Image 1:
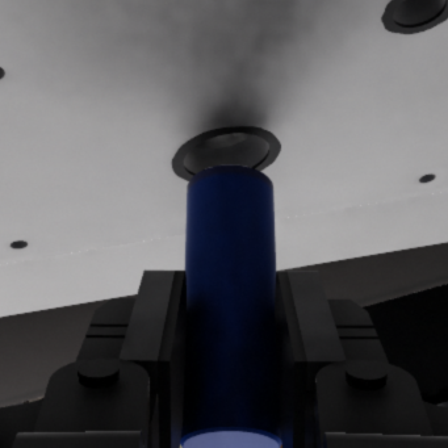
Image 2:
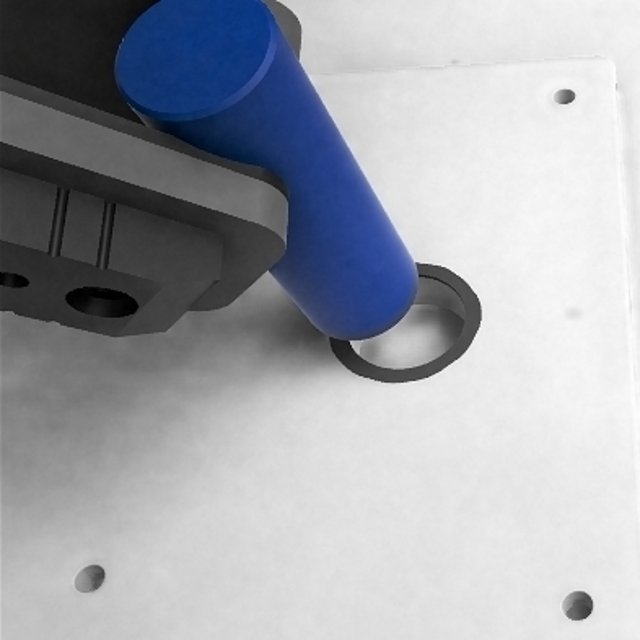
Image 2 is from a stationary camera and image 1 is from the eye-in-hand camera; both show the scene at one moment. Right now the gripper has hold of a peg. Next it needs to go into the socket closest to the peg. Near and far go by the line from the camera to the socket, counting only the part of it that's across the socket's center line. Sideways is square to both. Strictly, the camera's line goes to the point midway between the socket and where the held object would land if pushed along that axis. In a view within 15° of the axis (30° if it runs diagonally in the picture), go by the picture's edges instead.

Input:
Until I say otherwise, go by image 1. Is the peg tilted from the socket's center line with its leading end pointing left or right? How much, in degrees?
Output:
10° right
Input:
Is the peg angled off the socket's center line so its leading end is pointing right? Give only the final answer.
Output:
yes
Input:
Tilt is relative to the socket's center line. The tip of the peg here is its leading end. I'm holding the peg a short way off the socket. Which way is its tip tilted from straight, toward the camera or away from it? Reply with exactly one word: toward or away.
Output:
away
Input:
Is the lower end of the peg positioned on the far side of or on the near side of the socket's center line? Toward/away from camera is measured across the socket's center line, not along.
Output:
near side
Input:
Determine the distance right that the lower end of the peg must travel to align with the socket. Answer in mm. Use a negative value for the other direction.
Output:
0.6
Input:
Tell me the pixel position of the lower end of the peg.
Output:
[230, 187]
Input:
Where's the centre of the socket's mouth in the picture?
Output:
[226, 157]
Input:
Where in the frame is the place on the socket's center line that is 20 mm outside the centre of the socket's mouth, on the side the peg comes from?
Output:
[246, 248]
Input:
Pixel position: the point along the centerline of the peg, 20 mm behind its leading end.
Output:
[230, 282]
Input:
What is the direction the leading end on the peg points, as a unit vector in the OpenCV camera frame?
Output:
[0.01, -0.84, 0.54]
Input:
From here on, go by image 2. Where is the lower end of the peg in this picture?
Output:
[361, 288]
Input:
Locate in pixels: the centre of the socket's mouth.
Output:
[406, 320]
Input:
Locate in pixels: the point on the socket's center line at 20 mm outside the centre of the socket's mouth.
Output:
[373, 226]
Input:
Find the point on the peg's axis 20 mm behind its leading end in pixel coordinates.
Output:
[307, 210]
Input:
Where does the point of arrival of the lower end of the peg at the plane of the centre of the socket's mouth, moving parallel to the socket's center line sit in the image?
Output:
[376, 327]
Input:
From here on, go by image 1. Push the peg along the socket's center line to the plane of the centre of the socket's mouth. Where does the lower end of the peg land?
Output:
[221, 146]
